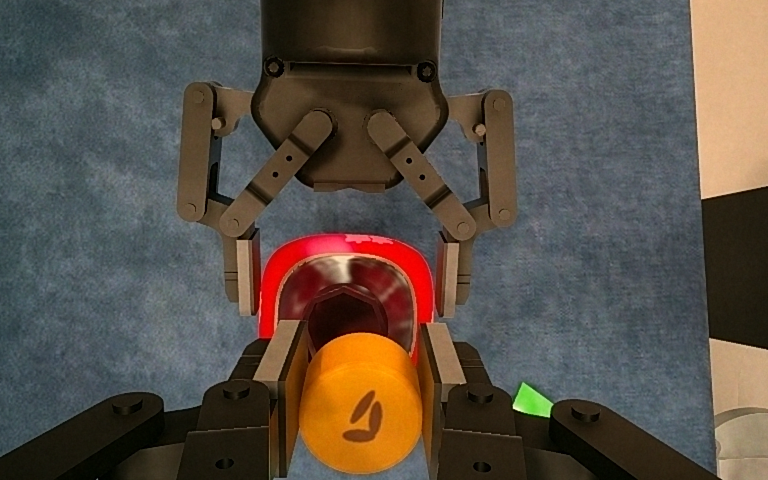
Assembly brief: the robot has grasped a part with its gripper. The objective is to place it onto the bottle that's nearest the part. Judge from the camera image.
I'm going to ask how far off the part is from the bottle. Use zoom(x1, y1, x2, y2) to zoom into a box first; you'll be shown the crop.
zoom(190, 130, 540, 480)
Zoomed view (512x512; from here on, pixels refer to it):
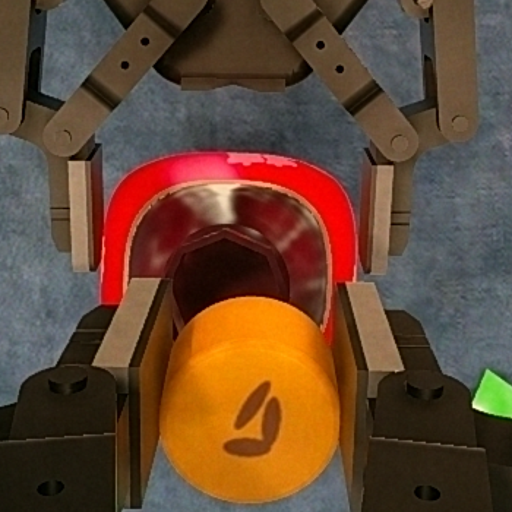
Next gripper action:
Tilt the part's back end 17° toward the top of the picture, pivoting on its leading end. Move the part 5.2 mm left and 13.3 mm toward the top of the picture. Then guide it straight on.
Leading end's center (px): (251, 373)
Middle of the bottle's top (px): (223, 296)
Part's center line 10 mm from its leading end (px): (250, 401)
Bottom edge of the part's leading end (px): (251, 448)
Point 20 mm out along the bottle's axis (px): (220, 309)
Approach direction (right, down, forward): [-0.04, 0.05, 1.00]
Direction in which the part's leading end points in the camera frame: [-0.03, -0.24, 0.97]
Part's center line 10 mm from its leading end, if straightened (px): (251, 385)
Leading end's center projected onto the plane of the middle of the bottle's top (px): (251, 367)
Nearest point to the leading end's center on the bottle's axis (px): (222, 300)
